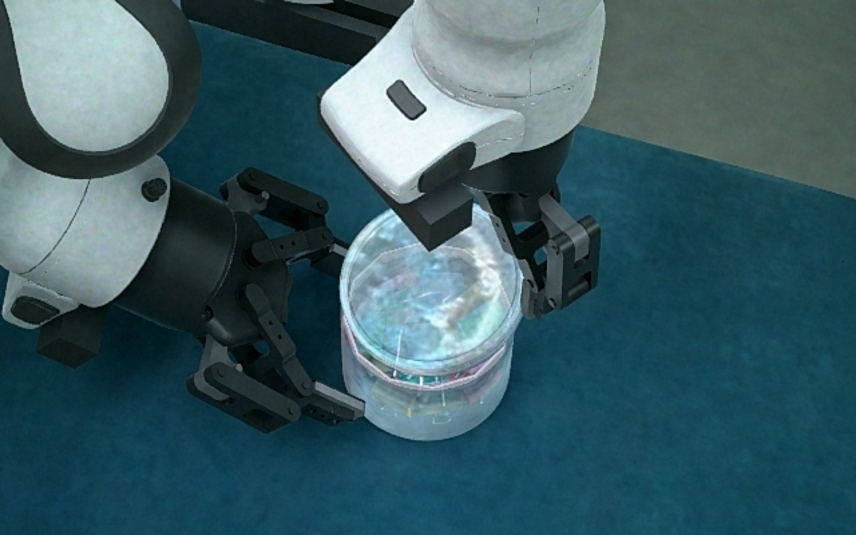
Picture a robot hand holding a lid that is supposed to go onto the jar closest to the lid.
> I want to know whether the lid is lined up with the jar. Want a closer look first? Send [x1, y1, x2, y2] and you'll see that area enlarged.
[270, 120, 630, 480]
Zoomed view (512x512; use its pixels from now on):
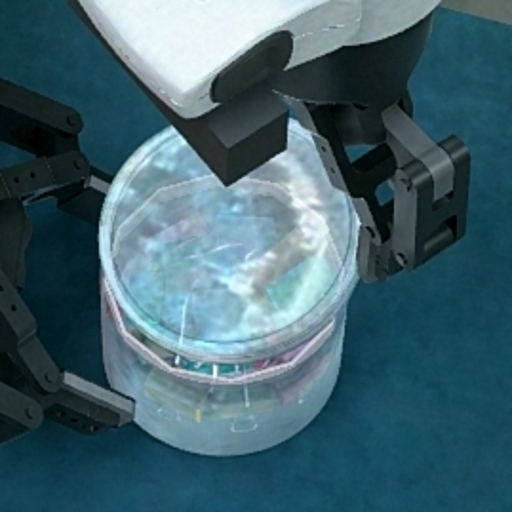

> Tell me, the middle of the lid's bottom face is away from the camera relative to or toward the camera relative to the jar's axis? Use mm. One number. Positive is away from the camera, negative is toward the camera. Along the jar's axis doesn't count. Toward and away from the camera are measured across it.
2

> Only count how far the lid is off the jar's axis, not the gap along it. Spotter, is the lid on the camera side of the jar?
No

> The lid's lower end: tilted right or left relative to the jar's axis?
Right

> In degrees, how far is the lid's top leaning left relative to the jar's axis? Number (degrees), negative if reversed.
8

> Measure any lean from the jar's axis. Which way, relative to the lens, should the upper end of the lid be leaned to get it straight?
Away from the lens
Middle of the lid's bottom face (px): (234, 240)
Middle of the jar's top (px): (224, 274)
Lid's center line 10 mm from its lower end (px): (231, 231)
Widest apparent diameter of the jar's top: 238 px
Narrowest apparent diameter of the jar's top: 205 px
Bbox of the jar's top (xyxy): [106, 174, 342, 380]
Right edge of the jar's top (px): (343, 279)
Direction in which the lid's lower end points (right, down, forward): [0.13, 0.39, 0.91]
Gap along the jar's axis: 24 mm
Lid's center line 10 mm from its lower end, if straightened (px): (235, 227)
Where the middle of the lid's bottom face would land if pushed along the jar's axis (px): (233, 271)
